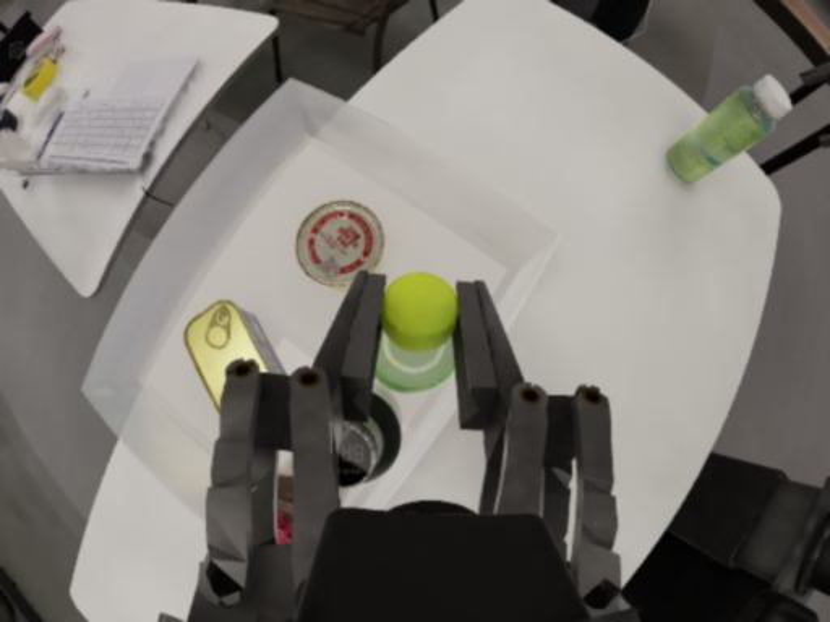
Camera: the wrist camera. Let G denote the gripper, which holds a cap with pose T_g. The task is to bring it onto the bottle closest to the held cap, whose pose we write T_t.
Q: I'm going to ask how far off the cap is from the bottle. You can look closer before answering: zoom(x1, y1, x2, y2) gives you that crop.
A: zoom(340, 230, 510, 400)
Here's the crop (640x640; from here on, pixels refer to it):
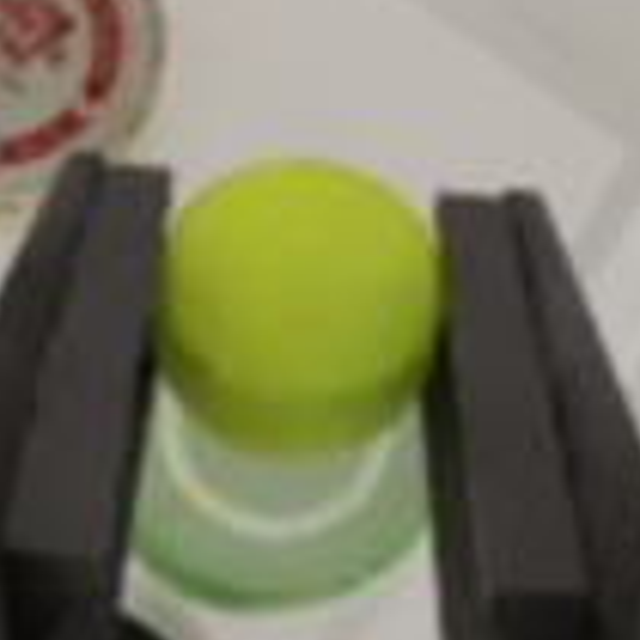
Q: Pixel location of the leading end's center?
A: (293, 333)
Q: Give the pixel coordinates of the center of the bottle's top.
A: (280, 415)
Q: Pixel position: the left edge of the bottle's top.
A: (174, 415)
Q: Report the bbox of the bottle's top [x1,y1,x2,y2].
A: [174, 312, 384, 519]
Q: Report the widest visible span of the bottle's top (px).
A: 211
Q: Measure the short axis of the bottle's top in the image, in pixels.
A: 207
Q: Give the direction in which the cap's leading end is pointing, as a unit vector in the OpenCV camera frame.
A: [-0.06, 0.50, 0.86]
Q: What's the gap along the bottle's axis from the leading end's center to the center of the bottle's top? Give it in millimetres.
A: Hard to tell when looking along the axis: probably 7 to 25 mm. A side view would settle it.
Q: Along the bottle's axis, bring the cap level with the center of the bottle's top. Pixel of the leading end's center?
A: (288, 348)
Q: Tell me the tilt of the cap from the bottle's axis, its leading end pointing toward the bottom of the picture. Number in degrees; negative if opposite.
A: 23
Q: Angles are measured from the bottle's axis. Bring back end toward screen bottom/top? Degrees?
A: Toward screen bottom, 23°
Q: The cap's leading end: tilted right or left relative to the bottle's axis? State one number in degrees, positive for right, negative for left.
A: -2
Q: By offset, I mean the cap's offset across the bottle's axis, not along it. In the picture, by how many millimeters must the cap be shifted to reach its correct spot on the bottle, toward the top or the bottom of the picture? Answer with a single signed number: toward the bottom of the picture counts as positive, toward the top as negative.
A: +8.2 mm
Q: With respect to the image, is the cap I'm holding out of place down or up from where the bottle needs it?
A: up
